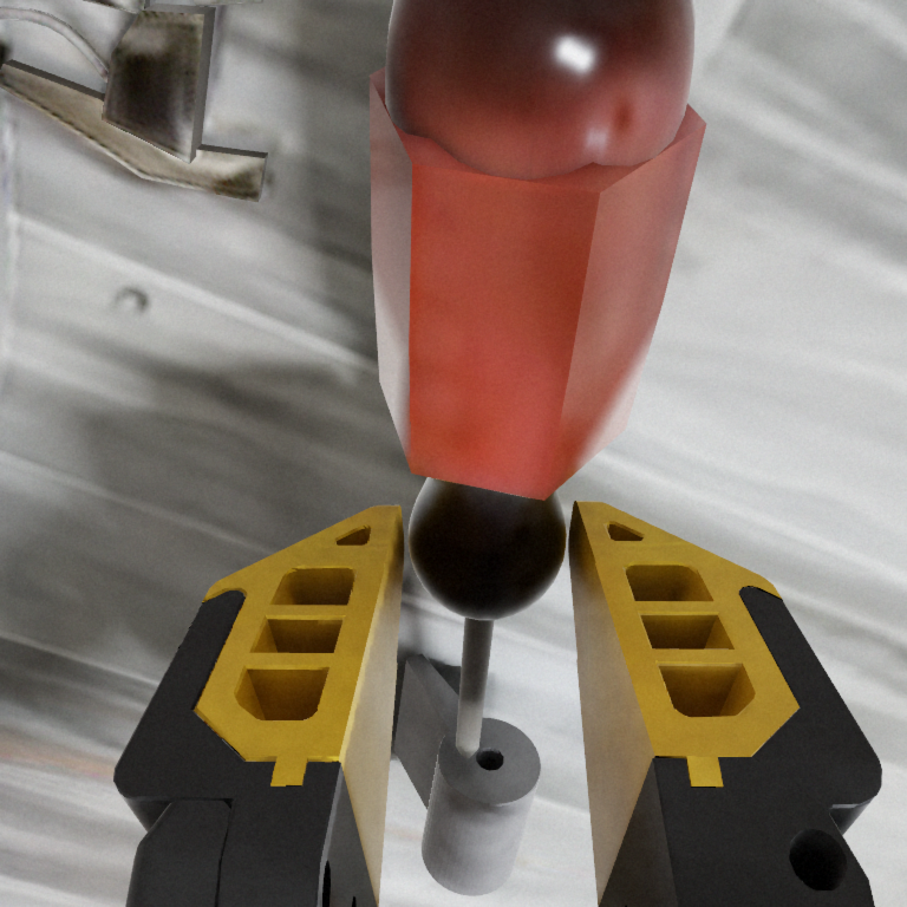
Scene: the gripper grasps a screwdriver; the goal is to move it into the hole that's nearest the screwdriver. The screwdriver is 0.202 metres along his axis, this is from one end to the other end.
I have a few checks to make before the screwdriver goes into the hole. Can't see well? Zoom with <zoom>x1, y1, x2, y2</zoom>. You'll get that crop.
<zoom>390, 660, 540, 810</zoom>
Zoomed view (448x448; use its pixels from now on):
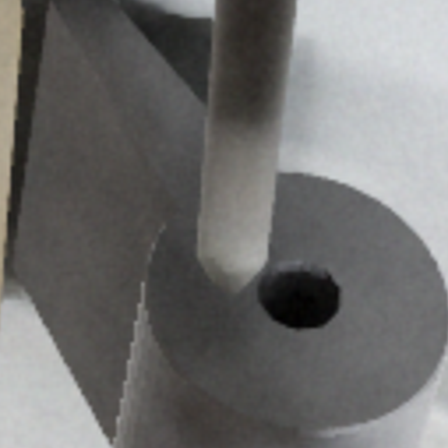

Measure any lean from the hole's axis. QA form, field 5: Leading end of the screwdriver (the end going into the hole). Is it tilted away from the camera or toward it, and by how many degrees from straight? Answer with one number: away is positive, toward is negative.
15.6°

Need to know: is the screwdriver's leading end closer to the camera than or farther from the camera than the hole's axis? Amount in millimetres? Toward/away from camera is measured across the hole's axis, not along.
Closer, 2.4 mm

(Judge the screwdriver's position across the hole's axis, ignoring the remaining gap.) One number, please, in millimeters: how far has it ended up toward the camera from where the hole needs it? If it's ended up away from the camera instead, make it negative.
+2.4 mm

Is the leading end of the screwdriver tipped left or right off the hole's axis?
Right

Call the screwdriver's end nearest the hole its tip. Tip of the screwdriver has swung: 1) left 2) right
2

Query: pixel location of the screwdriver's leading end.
(229, 277)

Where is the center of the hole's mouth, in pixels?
(299, 294)

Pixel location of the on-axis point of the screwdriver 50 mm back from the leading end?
(260, 6)

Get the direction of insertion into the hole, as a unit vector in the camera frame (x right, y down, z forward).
[-0.13, 0.82, 0.56]

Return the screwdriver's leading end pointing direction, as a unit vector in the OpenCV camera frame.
[-0.04, 0.66, 0.75]

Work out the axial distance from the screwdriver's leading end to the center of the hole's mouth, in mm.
2.9 mm

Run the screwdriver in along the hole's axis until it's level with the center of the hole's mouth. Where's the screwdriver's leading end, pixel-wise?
(224, 297)
